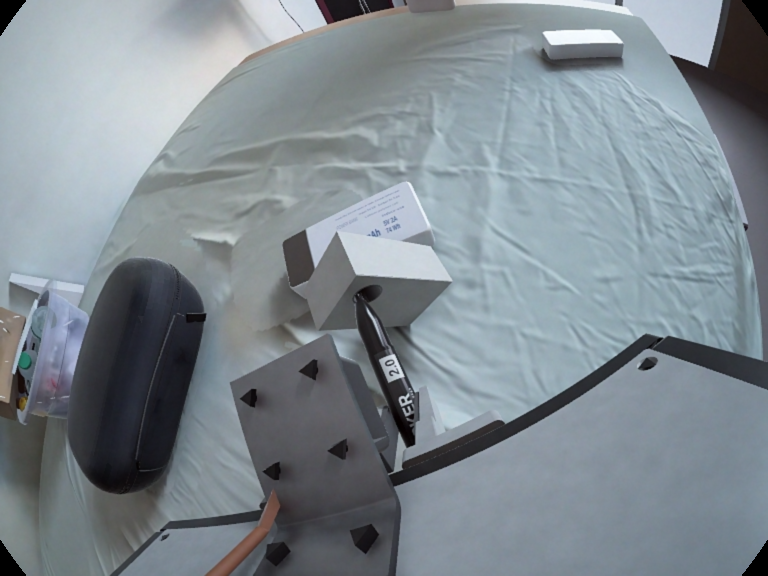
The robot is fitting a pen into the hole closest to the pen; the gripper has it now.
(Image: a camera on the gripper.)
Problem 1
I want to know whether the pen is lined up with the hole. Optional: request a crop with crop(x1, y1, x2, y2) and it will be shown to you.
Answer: crop(300, 240, 420, 360)
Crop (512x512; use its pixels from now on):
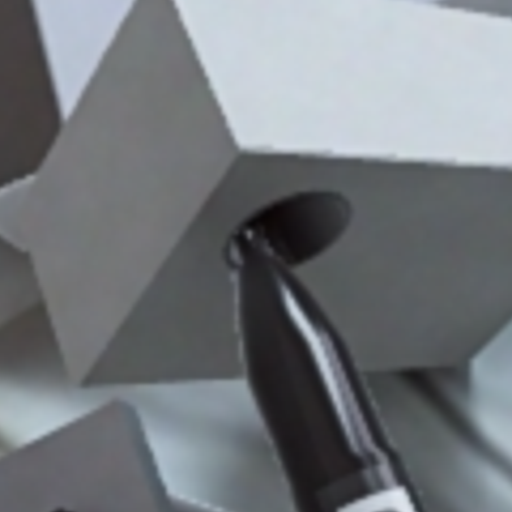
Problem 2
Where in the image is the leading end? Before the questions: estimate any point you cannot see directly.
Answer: (240, 227)
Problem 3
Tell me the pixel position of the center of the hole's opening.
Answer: (288, 234)
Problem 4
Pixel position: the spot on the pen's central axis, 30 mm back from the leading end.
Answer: (322, 424)
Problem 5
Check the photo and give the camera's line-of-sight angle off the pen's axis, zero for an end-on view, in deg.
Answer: 62 deg
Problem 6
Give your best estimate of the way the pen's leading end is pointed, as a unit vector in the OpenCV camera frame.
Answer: [-0.38, -0.81, 0.45]
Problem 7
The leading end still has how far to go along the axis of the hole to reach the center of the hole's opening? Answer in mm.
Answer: 3.0 mm
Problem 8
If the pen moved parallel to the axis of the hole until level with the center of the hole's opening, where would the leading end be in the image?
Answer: (232, 209)
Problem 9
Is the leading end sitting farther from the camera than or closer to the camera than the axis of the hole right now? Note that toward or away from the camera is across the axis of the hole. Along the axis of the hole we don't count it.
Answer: closer
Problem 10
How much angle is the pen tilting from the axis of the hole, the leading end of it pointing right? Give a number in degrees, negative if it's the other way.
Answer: 1
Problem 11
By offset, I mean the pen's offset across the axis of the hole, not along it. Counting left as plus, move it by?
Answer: -5.7 mm
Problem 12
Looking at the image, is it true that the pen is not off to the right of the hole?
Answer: Yes
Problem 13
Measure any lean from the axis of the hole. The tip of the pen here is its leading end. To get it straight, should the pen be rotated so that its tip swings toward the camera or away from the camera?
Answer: Away from the camera
